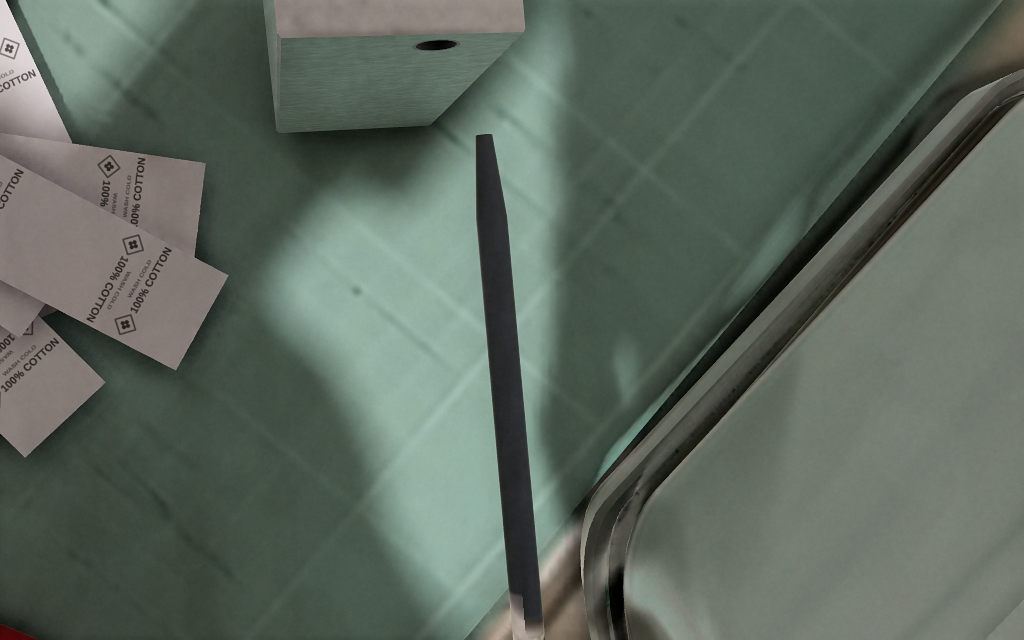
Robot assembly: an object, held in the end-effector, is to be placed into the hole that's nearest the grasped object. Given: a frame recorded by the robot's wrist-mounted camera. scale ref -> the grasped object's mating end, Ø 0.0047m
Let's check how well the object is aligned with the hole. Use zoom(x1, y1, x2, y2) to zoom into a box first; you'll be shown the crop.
zoom(250, 0, 660, 410)
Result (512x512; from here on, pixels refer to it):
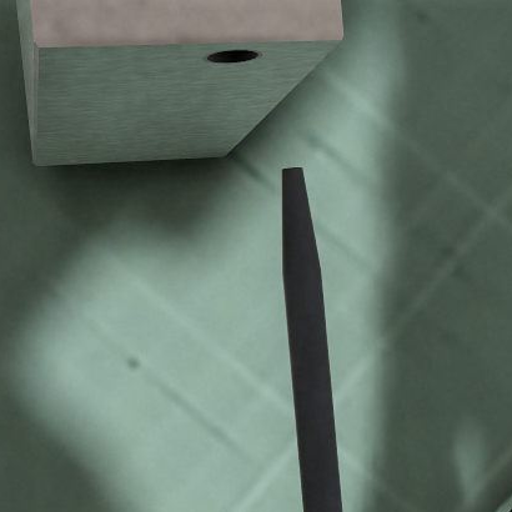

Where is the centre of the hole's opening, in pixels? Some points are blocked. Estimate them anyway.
[232, 56]

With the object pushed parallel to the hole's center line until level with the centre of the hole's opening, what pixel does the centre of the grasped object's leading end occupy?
[282, 59]

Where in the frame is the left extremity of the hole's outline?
[206, 58]

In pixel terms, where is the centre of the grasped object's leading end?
[292, 168]

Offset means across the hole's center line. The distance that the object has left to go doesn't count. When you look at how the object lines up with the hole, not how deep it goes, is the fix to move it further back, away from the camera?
No

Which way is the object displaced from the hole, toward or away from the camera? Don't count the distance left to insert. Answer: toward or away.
away

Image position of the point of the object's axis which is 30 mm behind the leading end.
[315, 423]

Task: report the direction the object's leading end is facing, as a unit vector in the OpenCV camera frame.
[-0.09, -0.99, -0.07]

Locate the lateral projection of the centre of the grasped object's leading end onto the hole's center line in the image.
[243, 169]
